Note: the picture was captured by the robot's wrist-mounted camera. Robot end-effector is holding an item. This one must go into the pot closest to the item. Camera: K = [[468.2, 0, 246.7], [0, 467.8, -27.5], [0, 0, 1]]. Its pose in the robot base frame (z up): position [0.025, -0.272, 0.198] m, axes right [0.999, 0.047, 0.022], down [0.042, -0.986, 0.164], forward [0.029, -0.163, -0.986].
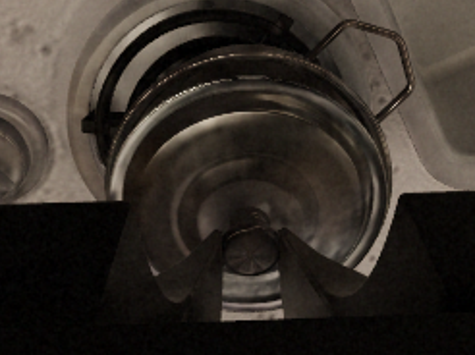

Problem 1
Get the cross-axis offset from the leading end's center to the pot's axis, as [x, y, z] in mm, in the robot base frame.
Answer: [0.5, -0.7, 0.0]

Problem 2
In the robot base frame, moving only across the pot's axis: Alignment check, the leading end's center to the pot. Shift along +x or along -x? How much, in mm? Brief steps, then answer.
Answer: Move right ≈ 0.4 mm, along [1.00, 0.09, 0.00]
Move farther from the camera ≈ 0.8 mm, along [0.09, -1.00, 0.00]
x: 0.4 × 1.0 + 0.8 × 0.09 = 0.5 mm
Final answer: 0.5 mm +x

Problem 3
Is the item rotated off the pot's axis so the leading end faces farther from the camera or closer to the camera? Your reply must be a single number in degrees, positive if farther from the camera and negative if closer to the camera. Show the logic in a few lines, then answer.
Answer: Leading end at (248, 200)
20 mm back along its center line: (250, 250)
If it were straight, that would be at (250, 245)
The difference has a component of 5.6 px farther from the camera
At about 3.08 px/mm, that's 5.6 / 3.08 = 1.8 mm
Its rear end leans asin(1.8 / 20) = 5° that way, so its leading end points closer to the camera
Final answer: -5

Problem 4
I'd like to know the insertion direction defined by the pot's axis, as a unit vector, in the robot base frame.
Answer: [0.00, 0.00, -1.00]

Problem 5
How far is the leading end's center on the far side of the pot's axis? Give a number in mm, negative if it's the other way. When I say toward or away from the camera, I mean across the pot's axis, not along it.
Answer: -0.8

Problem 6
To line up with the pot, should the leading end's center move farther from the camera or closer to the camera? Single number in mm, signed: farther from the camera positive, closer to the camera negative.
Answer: 0.8

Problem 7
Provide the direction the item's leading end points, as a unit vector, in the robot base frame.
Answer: [0.00, 0.09, -1.00]

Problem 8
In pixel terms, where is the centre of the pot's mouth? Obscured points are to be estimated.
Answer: (249, 189)

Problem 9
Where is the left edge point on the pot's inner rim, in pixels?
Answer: (110, 195)

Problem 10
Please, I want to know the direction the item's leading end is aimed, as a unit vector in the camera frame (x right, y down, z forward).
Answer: [-0.02, -0.25, 0.97]

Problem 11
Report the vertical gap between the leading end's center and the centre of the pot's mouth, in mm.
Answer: 7.4

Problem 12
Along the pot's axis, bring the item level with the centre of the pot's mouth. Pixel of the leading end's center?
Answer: (248, 187)
